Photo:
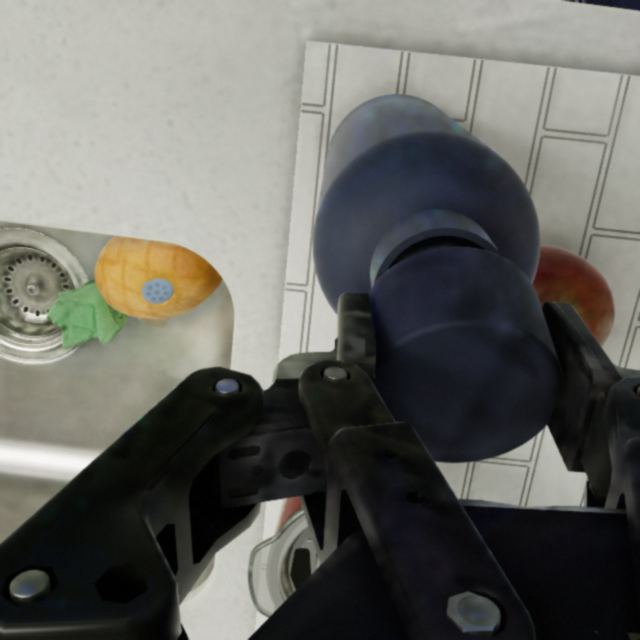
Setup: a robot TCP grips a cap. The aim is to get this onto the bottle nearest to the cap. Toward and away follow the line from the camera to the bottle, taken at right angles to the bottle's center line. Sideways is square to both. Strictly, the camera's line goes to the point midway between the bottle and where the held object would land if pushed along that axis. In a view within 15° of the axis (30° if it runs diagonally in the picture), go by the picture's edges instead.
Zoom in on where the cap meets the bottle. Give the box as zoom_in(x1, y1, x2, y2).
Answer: zoom_in(280, 190, 620, 530)
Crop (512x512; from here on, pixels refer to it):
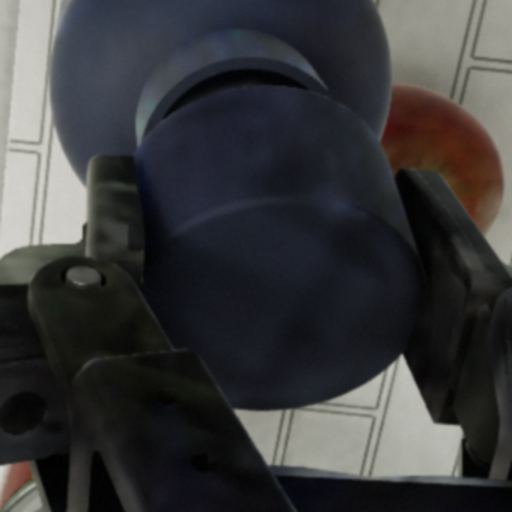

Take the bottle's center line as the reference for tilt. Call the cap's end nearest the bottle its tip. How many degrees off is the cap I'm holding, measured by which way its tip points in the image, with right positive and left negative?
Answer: 7°

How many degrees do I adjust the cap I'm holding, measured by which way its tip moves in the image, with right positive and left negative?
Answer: -7°

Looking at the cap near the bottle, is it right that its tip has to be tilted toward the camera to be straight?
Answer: No

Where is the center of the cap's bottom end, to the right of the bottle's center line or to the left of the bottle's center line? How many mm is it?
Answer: 0 mm

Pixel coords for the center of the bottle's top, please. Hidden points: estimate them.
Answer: [244, 160]

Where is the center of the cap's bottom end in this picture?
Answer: [253, 193]

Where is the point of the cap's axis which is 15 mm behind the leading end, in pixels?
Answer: [263, 256]

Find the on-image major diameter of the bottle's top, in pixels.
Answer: 214

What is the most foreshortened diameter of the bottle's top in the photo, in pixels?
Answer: 196

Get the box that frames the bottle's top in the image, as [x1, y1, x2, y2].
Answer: [140, 58, 351, 255]

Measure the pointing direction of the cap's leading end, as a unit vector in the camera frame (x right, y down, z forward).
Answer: [0.04, -0.63, 0.78]

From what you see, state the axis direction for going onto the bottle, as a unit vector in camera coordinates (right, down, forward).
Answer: [0.03, -0.36, 0.93]

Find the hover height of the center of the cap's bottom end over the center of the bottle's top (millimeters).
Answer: 15

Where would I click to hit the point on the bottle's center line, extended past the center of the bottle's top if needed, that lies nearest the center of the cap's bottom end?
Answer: [256, 192]

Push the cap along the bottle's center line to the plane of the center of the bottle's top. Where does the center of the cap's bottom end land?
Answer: [242, 161]
